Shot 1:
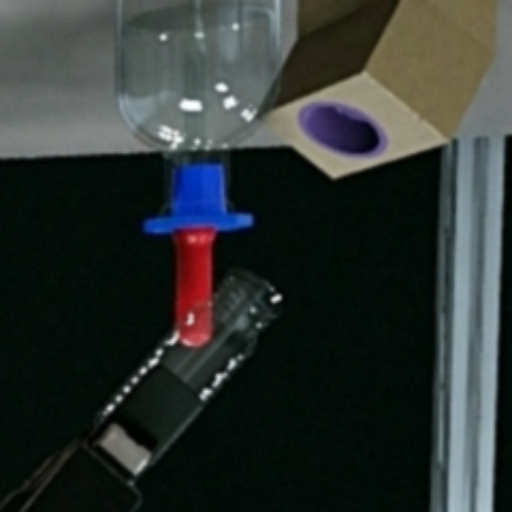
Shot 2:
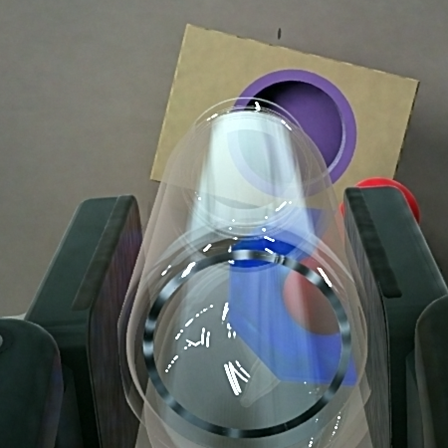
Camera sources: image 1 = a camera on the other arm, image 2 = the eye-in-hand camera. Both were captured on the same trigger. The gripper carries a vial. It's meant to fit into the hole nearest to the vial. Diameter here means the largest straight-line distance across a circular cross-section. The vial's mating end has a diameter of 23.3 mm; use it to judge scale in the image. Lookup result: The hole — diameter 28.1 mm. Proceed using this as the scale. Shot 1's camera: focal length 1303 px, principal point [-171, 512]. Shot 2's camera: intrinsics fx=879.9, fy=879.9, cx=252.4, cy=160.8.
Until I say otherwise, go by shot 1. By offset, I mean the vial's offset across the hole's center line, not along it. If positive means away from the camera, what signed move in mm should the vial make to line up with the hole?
+8 mm
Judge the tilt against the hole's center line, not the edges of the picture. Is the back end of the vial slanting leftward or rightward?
It slants leftward.
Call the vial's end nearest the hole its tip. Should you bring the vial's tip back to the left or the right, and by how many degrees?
The left, 13°
